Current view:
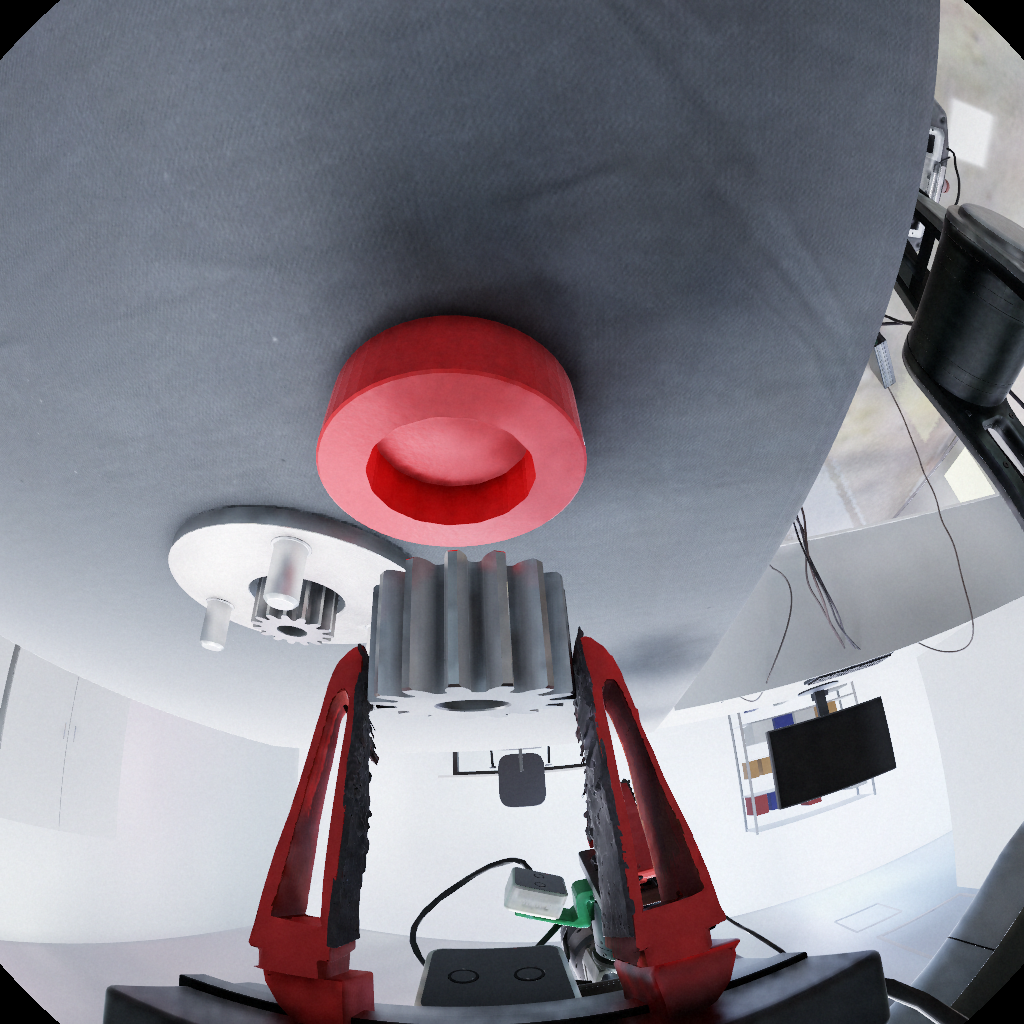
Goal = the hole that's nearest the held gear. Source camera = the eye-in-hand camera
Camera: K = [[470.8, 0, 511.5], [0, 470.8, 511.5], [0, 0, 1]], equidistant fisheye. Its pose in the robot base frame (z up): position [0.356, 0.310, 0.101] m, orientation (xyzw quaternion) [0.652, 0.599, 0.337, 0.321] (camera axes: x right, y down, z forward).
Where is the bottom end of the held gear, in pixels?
(469, 593)
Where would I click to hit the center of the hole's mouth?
(450, 478)
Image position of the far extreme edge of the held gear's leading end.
(467, 624)
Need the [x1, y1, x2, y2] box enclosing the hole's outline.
[365, 417, 536, 524]
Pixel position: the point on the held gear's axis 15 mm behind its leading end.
(471, 658)
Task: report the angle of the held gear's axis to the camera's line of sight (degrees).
67
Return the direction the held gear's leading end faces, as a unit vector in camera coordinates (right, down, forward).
[-0.06, -0.84, 0.53]
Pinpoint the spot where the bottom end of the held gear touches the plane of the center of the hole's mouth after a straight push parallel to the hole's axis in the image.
(468, 473)
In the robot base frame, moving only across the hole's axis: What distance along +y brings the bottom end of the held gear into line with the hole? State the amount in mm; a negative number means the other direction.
-5.1
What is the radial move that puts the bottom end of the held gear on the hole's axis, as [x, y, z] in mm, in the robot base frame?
[1.4, -5.1, 0.0]
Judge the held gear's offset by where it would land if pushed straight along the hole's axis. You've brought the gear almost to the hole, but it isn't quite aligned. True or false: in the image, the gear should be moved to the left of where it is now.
True
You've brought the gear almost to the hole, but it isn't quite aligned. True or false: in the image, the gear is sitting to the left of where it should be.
False
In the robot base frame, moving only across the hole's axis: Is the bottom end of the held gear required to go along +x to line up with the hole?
yes
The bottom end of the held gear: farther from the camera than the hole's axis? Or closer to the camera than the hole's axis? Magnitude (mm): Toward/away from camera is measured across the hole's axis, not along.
2.2 mm closer
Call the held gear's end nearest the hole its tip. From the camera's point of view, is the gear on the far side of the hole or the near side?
The near side
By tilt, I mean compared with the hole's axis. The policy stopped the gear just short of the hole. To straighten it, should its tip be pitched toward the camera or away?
Its tip should be pitched away from the camera.
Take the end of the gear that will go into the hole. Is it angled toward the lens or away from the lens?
Toward the lens
